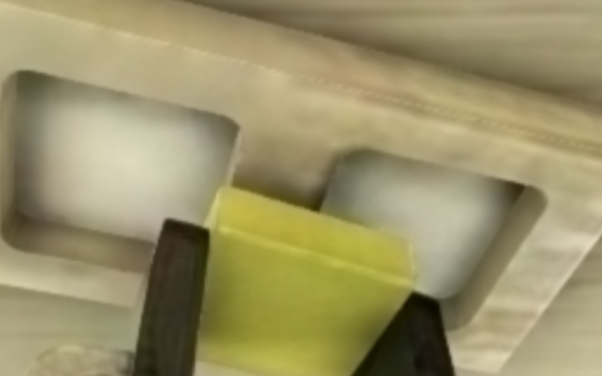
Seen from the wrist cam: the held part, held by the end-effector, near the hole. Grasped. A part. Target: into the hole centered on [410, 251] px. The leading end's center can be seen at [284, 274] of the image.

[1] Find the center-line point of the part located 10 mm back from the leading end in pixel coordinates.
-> [284, 318]
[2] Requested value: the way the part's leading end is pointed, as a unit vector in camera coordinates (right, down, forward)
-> [0.01, -0.72, 0.70]
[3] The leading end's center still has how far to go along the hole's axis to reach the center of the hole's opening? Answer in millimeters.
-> 6 mm
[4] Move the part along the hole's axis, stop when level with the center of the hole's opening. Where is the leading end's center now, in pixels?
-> [284, 250]
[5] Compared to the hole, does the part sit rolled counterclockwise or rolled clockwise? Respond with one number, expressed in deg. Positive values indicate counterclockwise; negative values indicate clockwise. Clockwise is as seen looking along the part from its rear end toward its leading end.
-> -6
